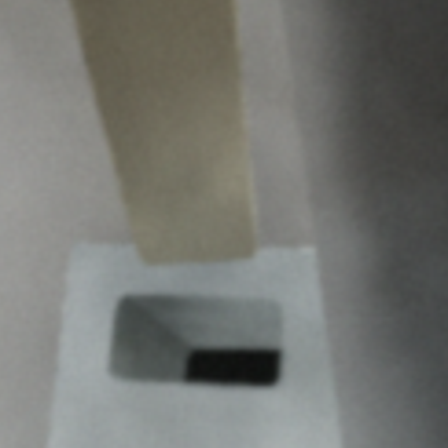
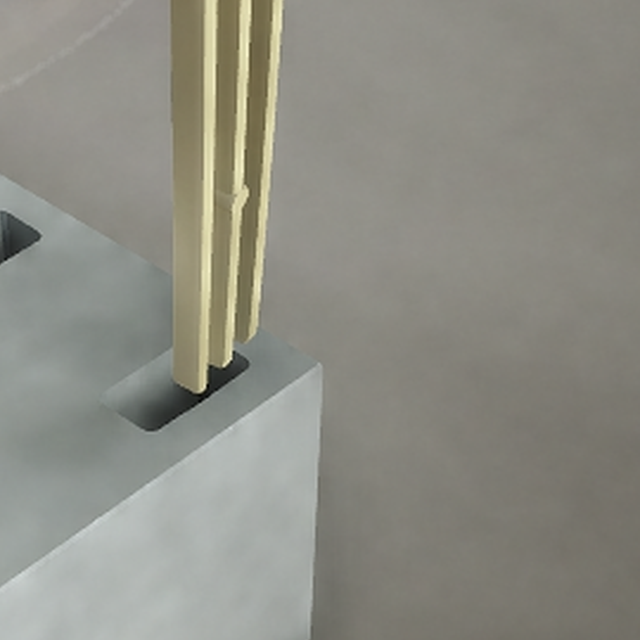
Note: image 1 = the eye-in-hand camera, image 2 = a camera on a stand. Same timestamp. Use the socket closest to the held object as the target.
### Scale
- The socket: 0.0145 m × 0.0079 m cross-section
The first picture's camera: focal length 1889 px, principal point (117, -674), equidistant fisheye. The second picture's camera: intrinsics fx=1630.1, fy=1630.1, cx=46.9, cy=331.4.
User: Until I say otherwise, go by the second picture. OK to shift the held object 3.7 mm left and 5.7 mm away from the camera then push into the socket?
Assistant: Not yet. Tilt the held object's back end 13 degrees away from the camera, pivoting on its leading end. Twist it 8 degrees clockwise, as seen from its back end. Then make that move, and push it straight in.

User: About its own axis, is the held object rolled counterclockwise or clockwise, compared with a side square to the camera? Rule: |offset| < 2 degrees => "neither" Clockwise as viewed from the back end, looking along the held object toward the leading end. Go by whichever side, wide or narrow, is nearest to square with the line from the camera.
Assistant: Clockwise
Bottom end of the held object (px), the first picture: (199, 246)
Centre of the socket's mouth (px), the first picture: (196, 339)
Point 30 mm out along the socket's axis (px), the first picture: (99, 262)
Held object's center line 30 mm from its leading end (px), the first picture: (168, 76)
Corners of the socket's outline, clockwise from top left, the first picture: (116, 292), (285, 297), (278, 386), (106, 379)
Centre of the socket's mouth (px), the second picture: (176, 380)
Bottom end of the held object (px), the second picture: (215, 358)
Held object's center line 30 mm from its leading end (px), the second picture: (226, 125)
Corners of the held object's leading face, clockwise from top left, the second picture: (232, 317), (259, 333), (198, 401), (170, 384)
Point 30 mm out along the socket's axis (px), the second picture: (169, 117)
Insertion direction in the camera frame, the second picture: [0.07, 0.77, 0.63]
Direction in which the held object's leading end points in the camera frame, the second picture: [0.05, 0.61, 0.79]
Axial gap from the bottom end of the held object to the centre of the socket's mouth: 7.6 mm
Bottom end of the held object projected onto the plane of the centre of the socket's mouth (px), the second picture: (215, 419)
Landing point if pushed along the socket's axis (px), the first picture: (218, 265)
